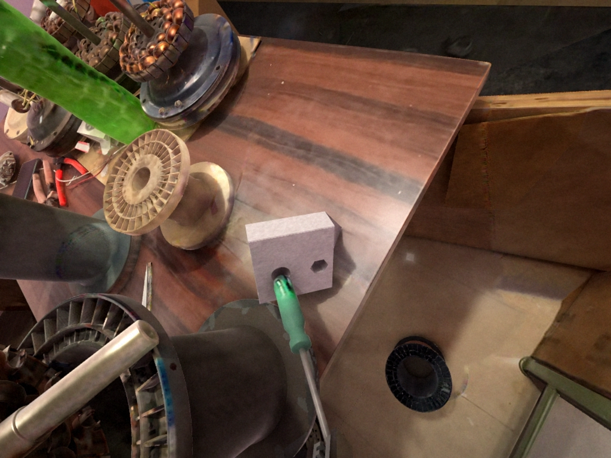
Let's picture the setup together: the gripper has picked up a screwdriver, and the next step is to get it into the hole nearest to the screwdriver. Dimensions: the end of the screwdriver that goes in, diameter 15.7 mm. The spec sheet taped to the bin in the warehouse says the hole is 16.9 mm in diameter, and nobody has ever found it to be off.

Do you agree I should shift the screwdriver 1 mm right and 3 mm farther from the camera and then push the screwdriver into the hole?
No. That move goes the wrong way. Move the screwdriver 1 mm right and 3 mm closer to the camera. Then guide it straight in.
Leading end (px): (281, 279)
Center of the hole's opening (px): (280, 274)
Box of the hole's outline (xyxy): [271, 267, 290, 282]
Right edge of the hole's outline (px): (290, 271)
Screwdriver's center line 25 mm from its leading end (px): (288, 301)
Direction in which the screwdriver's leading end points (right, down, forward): [-0.28, -0.52, 0.81]
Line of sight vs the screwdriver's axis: 44.3°
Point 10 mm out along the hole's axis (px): (283, 283)
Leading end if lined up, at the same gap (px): (281, 276)
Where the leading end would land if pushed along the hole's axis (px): (280, 277)
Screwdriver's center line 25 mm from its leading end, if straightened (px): (287, 301)
